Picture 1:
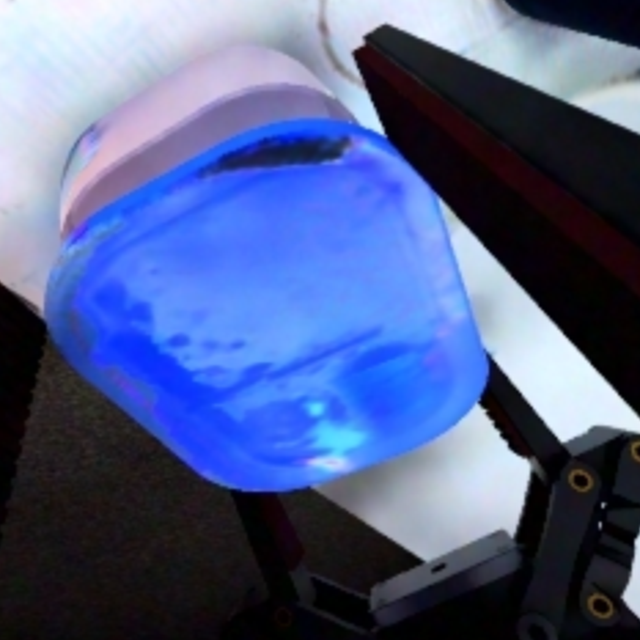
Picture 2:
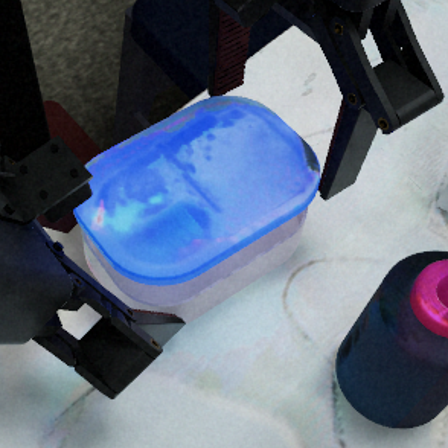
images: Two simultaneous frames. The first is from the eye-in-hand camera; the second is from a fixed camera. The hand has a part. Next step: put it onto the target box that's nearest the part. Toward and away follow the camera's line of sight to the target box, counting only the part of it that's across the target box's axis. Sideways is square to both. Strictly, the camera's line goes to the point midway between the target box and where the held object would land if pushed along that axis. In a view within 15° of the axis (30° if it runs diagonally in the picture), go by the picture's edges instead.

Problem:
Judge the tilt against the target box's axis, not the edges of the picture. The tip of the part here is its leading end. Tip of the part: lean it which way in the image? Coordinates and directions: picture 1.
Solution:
Left
